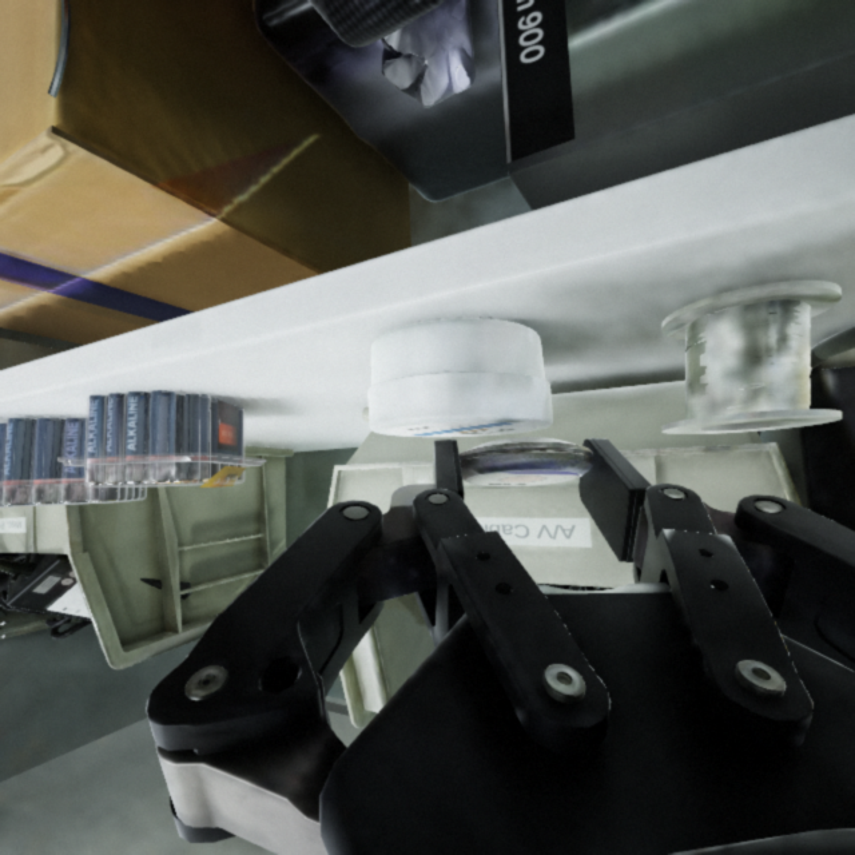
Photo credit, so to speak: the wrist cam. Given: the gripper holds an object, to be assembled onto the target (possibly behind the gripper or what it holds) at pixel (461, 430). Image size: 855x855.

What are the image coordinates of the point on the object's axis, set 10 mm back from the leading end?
[522, 477]
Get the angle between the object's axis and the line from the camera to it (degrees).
78°
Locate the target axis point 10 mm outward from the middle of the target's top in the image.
[462, 461]
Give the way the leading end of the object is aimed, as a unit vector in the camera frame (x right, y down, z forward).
[-0.02, -0.97, 0.25]
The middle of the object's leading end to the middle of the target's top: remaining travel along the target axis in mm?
5.8 mm
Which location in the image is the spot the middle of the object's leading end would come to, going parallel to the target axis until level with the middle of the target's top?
[519, 427]
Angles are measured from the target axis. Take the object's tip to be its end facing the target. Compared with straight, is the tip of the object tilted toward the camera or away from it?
The tip is tilted 8° away from the camera.
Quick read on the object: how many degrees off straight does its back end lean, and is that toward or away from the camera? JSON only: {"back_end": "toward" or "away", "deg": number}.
{"back_end": "toward", "deg": 8}
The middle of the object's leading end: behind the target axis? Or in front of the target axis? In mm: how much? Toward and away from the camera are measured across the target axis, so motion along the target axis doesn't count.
Hard to tell from this view: somewhere between 9.0 mm in front and 7.0 mm behind. I'd look again from closer, or from another side.
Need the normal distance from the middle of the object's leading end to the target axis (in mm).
18.5 mm
